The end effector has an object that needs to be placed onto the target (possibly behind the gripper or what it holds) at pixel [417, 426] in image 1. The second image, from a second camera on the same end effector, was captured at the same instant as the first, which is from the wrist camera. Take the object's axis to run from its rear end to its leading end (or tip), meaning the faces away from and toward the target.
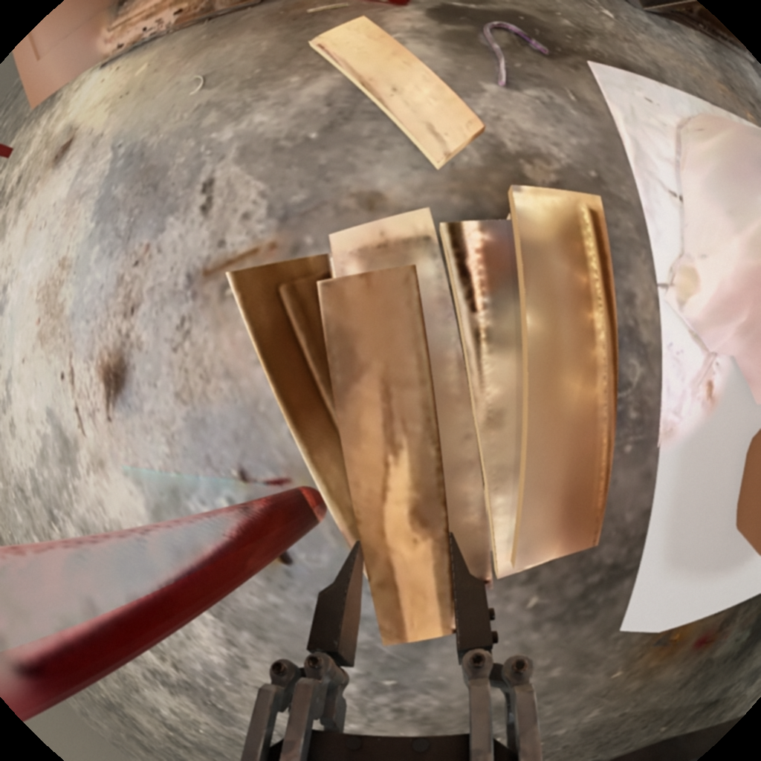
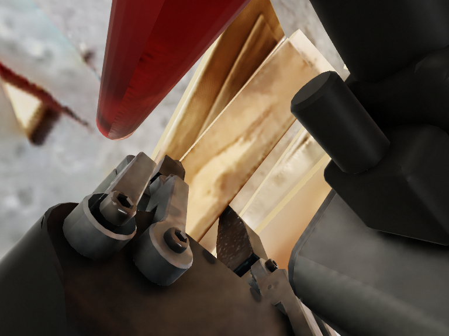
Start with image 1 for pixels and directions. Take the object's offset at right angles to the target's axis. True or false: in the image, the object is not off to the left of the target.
False
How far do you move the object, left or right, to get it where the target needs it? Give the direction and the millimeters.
7 mm right
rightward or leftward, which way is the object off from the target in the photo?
leftward
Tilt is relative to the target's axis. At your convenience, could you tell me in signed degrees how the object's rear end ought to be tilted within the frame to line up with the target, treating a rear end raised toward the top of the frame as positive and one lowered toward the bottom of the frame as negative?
-1.9°
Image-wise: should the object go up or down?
Up
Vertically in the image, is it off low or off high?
Low
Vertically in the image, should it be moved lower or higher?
Higher
